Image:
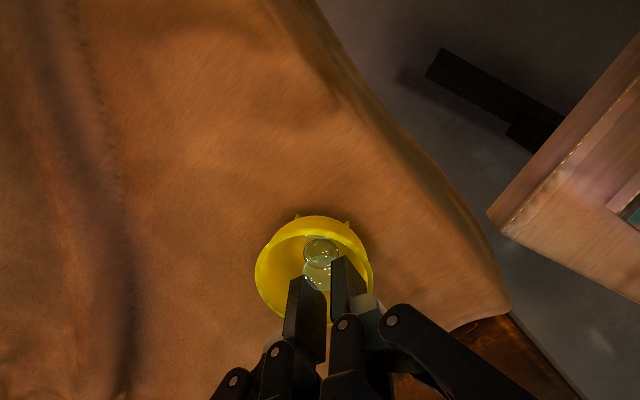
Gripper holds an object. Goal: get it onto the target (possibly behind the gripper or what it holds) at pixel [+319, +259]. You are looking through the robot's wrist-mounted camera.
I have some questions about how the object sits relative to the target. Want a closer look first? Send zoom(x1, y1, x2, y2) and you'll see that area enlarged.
zoom(290, 180, 400, 290)
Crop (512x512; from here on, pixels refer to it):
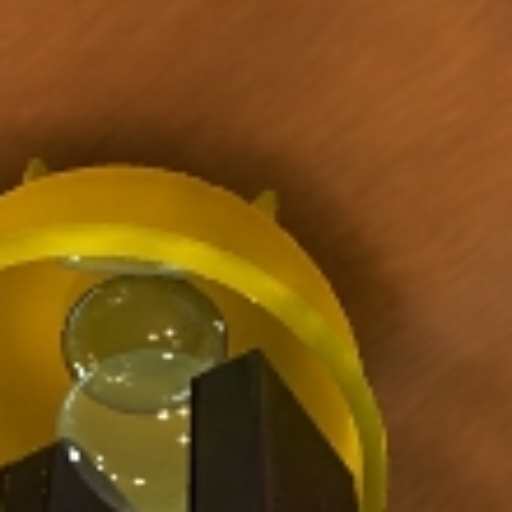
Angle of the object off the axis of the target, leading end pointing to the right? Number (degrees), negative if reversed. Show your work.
Leading end at (156, 417)
10 mm back along its center line: (149, 480)
If it were straight, that would be at (148, 477)
The difference has a component of 1.6 px to the right
At about 9.98 px/mm, that's 1.6 / 9.98 = 0.2 mm
Its rear end leans asin(0.2 / 10) = 1° that way, so its leading end points to the left
Answer: -1
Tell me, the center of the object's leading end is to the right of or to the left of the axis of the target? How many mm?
2.7 mm right
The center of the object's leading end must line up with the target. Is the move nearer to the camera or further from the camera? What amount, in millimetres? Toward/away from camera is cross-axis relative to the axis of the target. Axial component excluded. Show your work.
Leading end at (156, 417), target at (139, 371)
Gap along the axis ≈ 21.3 mm
Pushed straight on, it lands at (171, 308)
Its miss has a component of 66.5 px nearer to the camera
Scale that way ≈ 7.09 px/mm
Offset = 66.5 / 7.09 = 9.4 mm
Answer: 9.4 mm further
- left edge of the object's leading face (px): (62, 404)
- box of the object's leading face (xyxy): [62, 341, 251, 489]
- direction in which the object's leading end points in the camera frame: [0.08, -0.46, 0.88]
